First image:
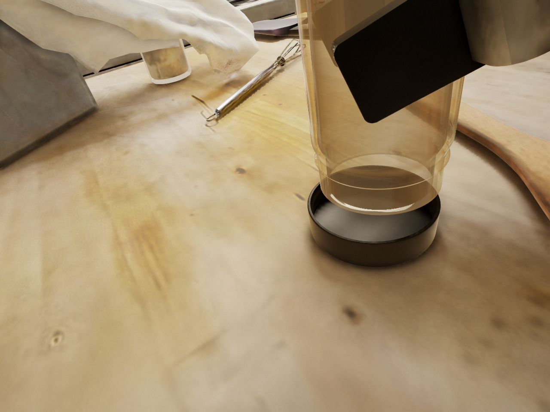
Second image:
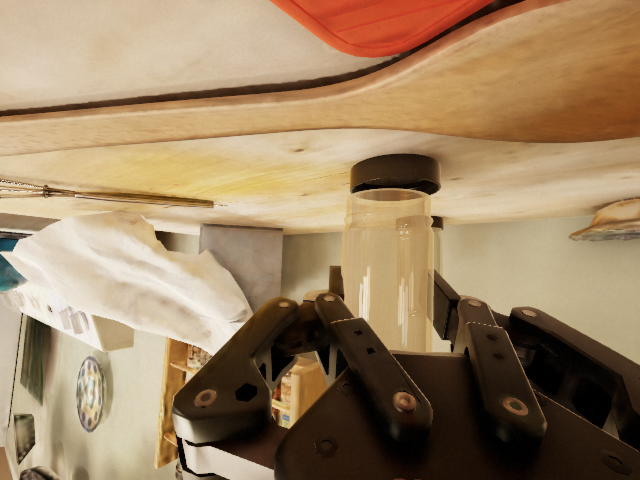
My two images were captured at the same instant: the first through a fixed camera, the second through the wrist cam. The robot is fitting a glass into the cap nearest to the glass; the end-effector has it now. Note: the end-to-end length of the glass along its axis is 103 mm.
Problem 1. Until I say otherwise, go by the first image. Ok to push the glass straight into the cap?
Not yet. Move the glass 0.0026 m to the left and 0.0050 m nearer to the camera. Then push it straight in.
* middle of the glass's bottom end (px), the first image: [378, 179]
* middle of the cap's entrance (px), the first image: [370, 198]
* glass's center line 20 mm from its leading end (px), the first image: [378, 131]
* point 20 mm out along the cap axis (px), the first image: [371, 154]
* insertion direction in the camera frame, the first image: [0.17, 0.78, 0.61]
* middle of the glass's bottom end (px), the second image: [387, 199]
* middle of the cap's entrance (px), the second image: [393, 191]
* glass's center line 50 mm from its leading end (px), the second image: [385, 291]
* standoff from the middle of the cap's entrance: 0.0059 m
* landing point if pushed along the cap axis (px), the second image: [387, 189]
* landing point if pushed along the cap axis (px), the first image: [377, 191]
